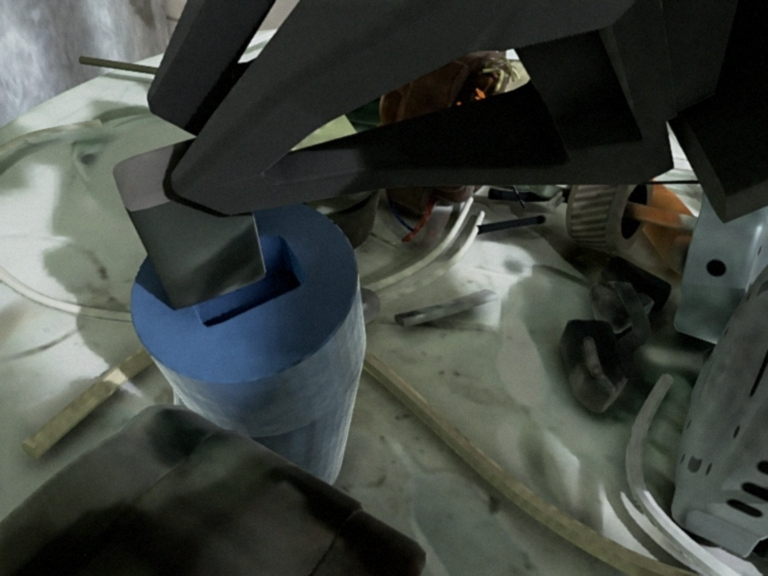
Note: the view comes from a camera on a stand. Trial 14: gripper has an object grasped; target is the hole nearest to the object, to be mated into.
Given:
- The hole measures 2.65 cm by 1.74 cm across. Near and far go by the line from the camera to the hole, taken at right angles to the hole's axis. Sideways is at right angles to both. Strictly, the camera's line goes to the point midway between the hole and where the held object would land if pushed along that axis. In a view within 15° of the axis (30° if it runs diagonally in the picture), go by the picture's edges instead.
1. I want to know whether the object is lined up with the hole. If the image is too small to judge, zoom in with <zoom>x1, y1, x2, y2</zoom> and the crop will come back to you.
<zoom>140, 130, 420, 410</zoom>
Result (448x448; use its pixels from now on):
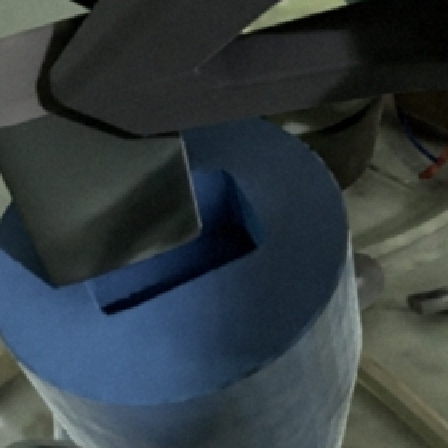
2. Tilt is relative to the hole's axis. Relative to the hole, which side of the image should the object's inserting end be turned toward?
Right
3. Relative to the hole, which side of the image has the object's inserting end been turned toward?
Left
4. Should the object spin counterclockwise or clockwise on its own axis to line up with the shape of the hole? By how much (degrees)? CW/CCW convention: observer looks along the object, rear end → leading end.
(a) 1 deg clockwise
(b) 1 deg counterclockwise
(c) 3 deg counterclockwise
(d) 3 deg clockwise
c
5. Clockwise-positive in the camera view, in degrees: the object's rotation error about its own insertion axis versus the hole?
3°
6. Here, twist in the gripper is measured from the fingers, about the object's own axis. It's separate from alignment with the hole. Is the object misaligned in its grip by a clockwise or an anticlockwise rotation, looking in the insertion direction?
Anticlockwise
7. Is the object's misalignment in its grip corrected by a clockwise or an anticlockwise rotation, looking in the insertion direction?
Clockwise
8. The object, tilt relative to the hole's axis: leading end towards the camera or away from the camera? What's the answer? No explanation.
Away
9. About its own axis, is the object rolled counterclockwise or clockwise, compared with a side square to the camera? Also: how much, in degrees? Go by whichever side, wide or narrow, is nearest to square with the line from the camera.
Counterclockwise, 3 deg
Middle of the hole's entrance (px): (167, 238)
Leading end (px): (119, 233)
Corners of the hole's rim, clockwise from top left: (61, 235), (225, 163), (274, 241), (102, 322)
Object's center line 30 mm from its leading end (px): (72, 95)
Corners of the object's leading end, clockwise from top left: (32, 226), (176, 175), (207, 241), (57, 296)
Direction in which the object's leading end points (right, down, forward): [-0.04, 0.53, 0.84]
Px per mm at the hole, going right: 7.0
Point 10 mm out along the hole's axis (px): (151, 196)
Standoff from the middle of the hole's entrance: 1.9 mm
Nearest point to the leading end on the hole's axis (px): (164, 230)
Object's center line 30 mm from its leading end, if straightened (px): (54, 86)
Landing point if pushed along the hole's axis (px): (123, 241)
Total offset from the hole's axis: 6.5 mm
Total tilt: 5 deg
